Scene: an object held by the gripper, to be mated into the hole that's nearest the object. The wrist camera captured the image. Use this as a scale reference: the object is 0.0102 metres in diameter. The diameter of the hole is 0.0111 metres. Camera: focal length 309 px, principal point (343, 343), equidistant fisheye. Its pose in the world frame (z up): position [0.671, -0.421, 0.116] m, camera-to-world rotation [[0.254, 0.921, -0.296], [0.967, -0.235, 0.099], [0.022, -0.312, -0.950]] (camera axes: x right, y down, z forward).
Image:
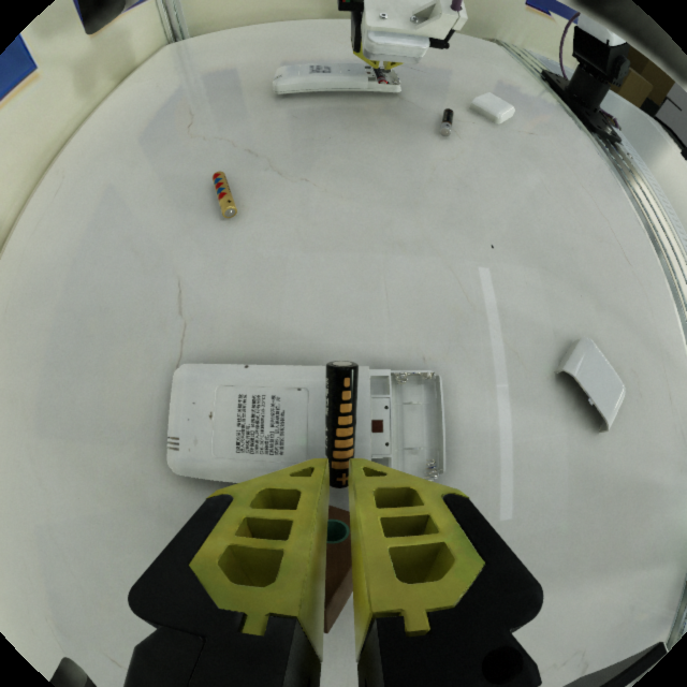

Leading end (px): (339, 483)
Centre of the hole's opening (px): (332, 531)
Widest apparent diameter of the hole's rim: 29 px
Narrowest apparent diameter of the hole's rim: 20 px
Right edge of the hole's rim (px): (346, 530)
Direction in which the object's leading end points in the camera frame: [-0.03, 0.98, 0.17]
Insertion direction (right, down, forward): [-0.01, 0.97, 0.24]
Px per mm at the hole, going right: 2.6
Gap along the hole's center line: 21.9 mm
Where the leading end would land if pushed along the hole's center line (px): (338, 523)
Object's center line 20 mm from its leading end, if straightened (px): (339, 436)
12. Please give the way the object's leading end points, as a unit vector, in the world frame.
[0.85, -0.24, -0.47]
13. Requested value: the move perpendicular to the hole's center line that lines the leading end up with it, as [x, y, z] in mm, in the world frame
[1.5, -3.1, 3.6]
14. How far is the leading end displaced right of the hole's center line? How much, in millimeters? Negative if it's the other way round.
2.6
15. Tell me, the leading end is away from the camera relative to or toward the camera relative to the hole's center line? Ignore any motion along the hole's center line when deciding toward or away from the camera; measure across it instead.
Away
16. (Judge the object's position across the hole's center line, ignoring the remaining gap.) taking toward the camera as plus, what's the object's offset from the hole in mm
-4.2 mm
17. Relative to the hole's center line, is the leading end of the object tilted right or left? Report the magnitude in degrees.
1 deg left
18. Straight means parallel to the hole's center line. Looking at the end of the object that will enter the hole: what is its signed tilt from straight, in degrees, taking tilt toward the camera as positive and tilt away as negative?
4°
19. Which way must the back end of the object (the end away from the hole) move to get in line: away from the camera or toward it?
Toward it
